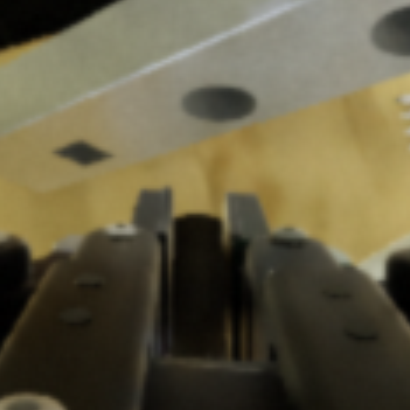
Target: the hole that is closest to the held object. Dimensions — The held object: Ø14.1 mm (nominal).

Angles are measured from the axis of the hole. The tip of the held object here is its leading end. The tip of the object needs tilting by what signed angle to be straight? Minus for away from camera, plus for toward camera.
+12°
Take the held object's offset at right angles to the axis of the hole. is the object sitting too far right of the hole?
no
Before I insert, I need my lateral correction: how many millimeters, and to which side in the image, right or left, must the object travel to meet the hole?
4 mm, right
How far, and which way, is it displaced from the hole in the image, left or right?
4 mm left
